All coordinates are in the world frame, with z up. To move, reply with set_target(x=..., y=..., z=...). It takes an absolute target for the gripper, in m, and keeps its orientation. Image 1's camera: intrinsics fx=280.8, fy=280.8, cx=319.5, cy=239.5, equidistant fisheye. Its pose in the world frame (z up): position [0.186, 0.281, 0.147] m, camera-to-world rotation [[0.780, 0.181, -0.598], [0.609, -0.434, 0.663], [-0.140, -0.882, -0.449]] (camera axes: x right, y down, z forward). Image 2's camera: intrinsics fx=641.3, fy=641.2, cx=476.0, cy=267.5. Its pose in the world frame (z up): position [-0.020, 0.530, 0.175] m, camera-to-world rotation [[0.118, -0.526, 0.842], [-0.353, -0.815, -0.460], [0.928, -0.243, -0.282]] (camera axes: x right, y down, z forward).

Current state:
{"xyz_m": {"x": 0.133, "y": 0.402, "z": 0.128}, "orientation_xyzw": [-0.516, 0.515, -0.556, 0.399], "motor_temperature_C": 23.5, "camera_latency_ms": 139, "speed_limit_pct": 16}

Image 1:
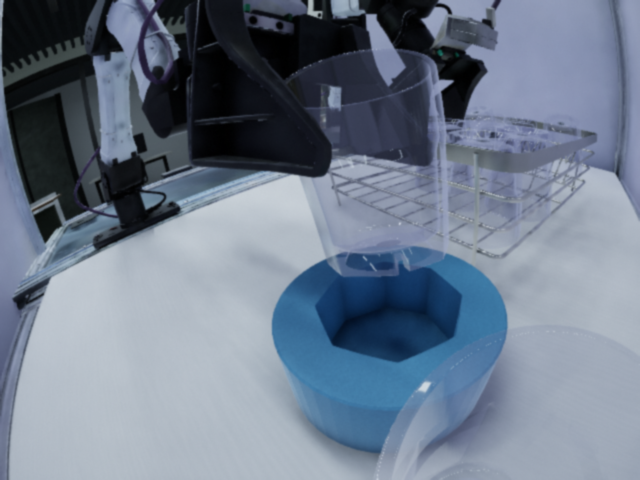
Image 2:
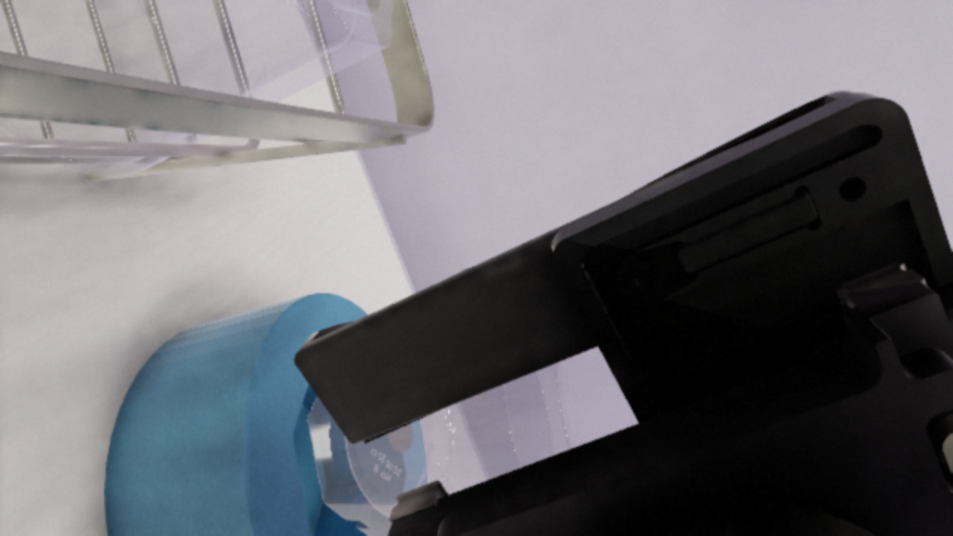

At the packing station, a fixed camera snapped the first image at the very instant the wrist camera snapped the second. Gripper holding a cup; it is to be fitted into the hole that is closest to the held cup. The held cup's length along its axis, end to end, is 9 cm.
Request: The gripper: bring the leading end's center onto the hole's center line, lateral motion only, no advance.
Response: set_target(x=0.140, y=0.388, z=0.128)

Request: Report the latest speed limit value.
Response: 16%
